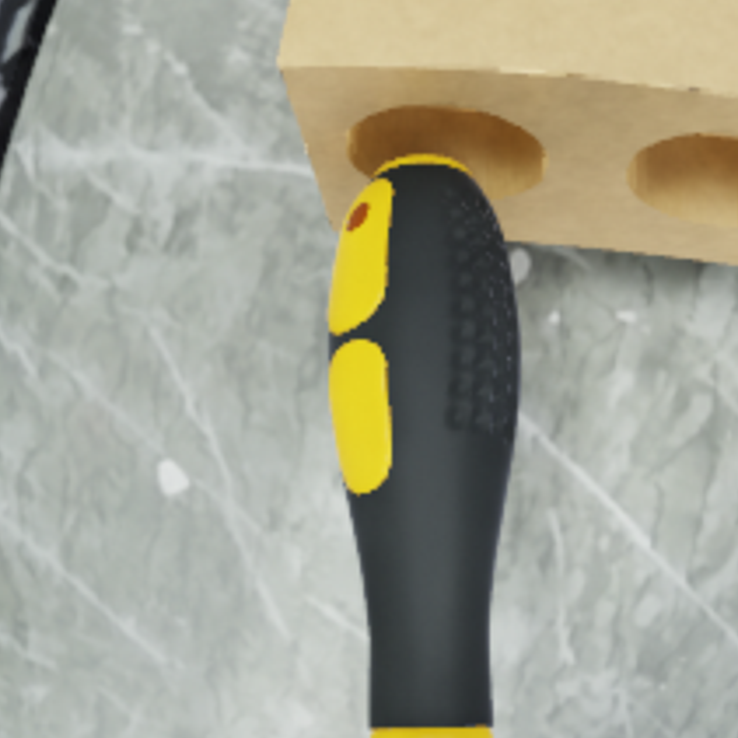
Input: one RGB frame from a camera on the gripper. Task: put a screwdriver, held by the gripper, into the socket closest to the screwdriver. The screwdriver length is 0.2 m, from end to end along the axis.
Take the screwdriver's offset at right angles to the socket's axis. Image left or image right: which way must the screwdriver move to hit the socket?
Image right
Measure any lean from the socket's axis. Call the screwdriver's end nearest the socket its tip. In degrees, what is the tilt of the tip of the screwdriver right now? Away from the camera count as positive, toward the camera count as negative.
+5°
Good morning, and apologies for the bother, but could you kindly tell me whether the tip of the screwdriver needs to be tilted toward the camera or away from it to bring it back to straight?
Toward
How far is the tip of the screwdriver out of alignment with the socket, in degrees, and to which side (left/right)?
5 degrees, left
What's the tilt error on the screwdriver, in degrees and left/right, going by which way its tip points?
5° left
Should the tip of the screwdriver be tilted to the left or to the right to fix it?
The tip should be tilted to the right.
